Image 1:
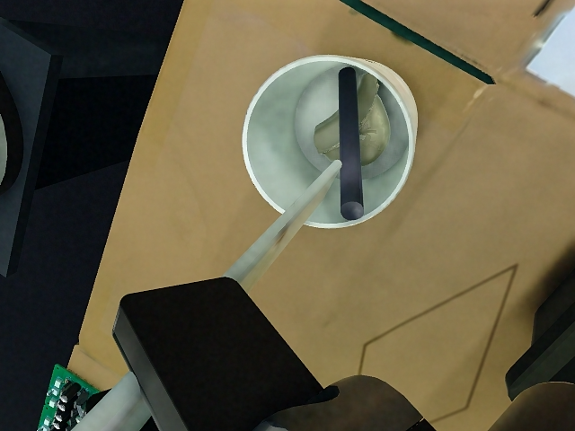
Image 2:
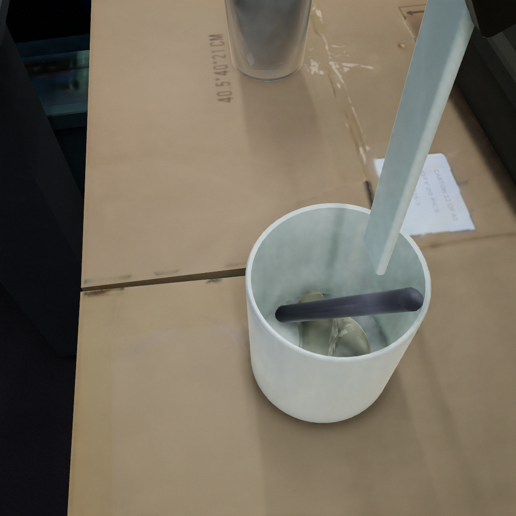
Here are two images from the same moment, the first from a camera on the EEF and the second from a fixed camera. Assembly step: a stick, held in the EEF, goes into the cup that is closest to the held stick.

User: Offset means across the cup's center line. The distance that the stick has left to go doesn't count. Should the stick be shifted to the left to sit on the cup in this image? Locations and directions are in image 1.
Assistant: Yes
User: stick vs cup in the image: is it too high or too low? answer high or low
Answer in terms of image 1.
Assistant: low
